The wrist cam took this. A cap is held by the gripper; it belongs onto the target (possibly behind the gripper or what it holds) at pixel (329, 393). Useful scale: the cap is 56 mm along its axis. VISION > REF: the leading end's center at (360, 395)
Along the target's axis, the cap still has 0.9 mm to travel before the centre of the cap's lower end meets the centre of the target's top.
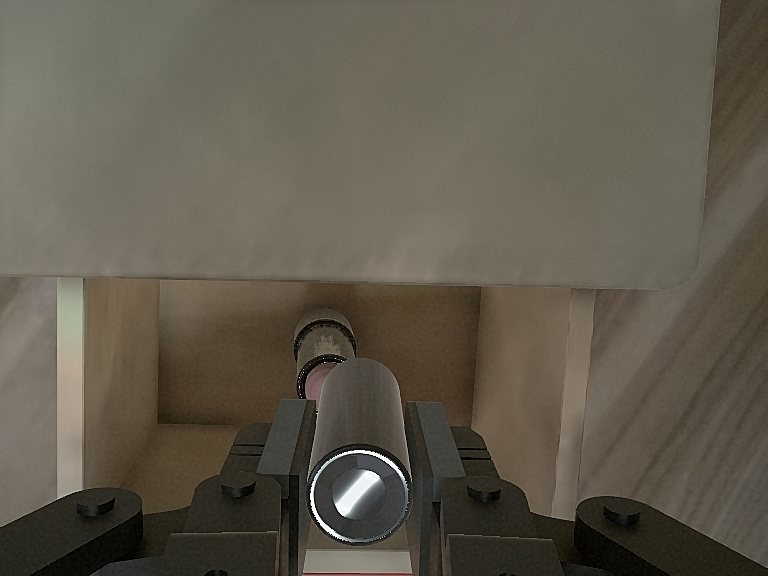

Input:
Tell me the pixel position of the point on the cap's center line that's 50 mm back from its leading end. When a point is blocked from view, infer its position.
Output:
(359, 481)
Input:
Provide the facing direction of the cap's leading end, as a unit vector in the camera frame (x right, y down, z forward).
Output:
[-0.03, -0.17, 0.99]
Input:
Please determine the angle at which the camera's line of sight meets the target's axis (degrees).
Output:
15°
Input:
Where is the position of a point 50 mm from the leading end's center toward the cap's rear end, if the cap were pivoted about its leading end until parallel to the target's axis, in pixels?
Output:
(377, 471)
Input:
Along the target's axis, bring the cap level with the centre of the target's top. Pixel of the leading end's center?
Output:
(360, 394)
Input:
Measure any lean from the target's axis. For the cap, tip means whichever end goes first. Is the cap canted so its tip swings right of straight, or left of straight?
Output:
Right
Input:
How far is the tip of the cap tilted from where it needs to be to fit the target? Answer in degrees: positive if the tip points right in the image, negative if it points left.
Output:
+4°
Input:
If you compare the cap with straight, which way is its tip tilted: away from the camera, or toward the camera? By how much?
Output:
Toward the camera, 2 degrees
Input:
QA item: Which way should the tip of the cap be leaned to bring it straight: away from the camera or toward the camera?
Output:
The tip should be leaned 2° away from the camera.
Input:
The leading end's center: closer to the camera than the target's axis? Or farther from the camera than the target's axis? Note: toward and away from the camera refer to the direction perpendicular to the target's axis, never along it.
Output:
farther
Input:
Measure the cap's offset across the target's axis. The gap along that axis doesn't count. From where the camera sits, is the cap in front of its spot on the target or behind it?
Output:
behind
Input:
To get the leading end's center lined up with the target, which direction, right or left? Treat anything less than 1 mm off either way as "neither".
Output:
left
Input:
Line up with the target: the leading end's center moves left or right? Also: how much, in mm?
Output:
left, 7.0 mm
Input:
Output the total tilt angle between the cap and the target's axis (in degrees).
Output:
4°
